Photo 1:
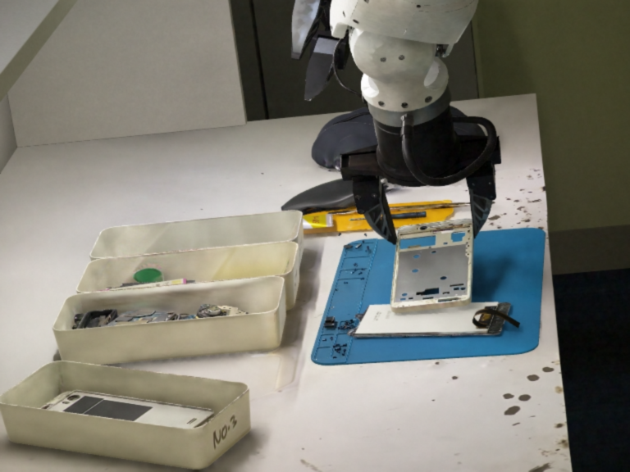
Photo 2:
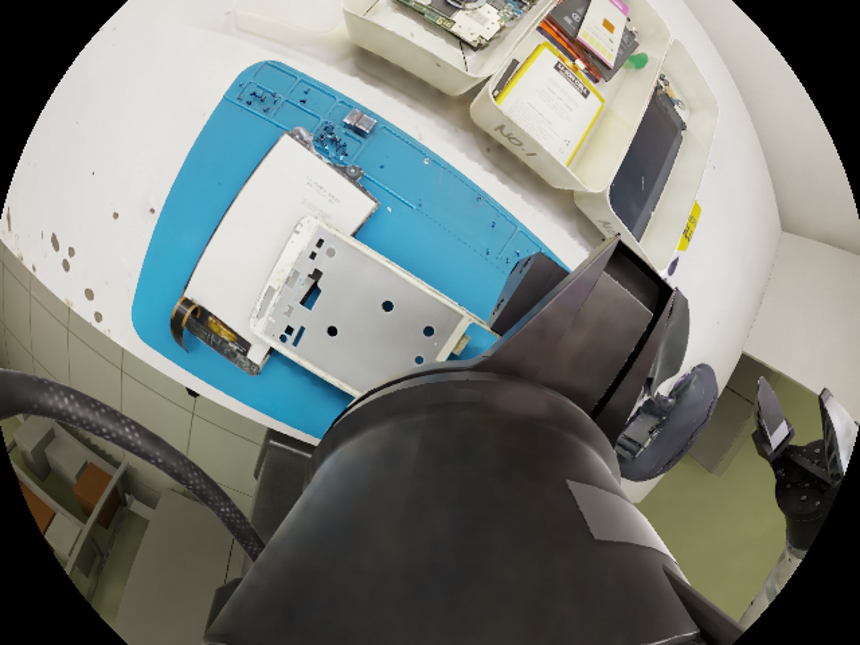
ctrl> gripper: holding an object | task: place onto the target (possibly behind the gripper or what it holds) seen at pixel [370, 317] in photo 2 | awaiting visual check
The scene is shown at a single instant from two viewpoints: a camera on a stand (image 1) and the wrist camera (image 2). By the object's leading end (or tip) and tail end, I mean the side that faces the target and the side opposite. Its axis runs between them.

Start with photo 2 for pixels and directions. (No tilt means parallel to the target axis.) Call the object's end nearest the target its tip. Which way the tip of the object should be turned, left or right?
It should be turned to the left.
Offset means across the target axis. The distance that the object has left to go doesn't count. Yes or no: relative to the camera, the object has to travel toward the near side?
Yes
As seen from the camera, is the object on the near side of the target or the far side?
far
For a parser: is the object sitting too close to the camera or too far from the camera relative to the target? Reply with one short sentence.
It is too far from the camera.
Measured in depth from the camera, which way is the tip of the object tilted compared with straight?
Away from the camera
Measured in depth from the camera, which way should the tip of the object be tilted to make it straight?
Toward the camera
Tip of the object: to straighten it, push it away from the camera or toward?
Toward
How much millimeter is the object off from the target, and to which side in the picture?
7.1 mm to the right
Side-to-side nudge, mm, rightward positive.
-7.1 mm
